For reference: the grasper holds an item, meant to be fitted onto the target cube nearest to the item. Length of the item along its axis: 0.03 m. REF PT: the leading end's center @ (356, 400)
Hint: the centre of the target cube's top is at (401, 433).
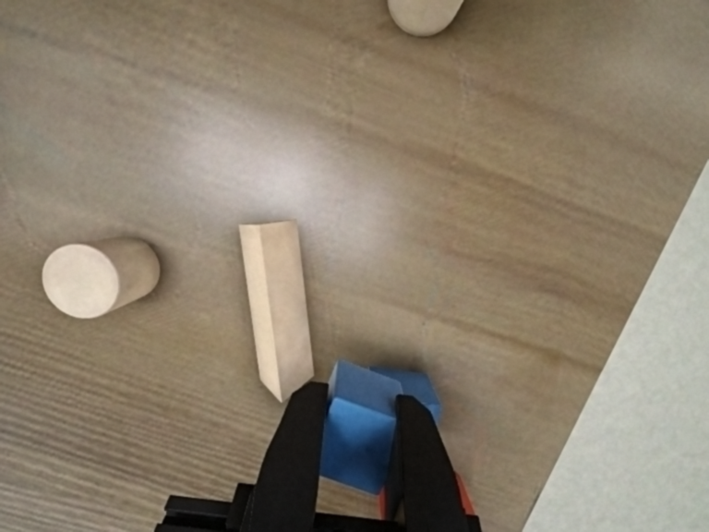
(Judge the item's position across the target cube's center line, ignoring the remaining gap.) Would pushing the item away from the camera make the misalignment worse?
No

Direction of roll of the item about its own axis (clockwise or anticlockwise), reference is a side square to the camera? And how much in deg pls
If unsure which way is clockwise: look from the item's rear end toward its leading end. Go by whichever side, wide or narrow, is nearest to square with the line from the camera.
23 degrees clockwise

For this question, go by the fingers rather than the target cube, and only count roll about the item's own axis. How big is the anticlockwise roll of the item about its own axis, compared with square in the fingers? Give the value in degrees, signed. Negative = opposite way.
-14

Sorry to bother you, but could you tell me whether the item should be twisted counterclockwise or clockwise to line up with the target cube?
Counterclockwise

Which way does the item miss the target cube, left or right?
left
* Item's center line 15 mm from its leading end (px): (356, 421)
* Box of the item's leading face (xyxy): [312, 357, 400, 440]
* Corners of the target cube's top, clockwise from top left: (372, 395), (442, 405), (428, 469), (360, 461)
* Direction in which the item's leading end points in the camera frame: [0.00, -0.17, 0.99]
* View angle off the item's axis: 30 degrees

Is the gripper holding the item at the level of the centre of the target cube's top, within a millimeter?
Yes
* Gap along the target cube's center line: 0.8 mm
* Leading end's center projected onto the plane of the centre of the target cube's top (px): (356, 399)
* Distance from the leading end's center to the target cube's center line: 24.3 mm
